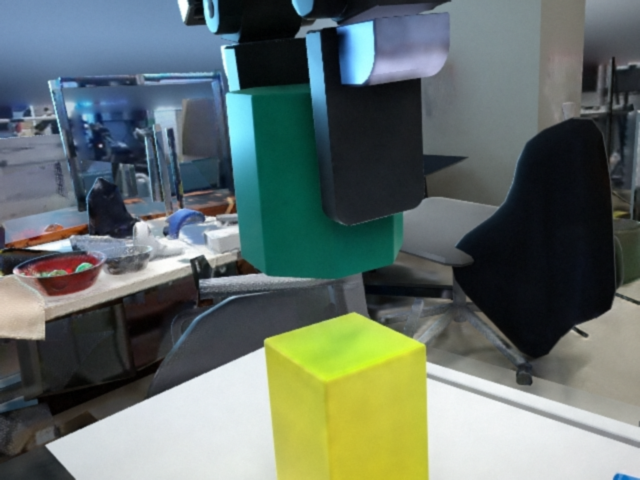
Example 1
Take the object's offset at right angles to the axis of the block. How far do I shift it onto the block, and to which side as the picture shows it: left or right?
3.0 mm to the right
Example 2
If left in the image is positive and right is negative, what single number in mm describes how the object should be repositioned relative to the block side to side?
-3.0 mm
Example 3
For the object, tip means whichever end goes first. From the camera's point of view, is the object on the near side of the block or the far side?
The far side.
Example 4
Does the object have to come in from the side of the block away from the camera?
Yes
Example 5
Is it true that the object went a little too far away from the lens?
Yes
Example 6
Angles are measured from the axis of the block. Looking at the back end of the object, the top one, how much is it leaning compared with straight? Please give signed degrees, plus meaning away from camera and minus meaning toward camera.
-4°
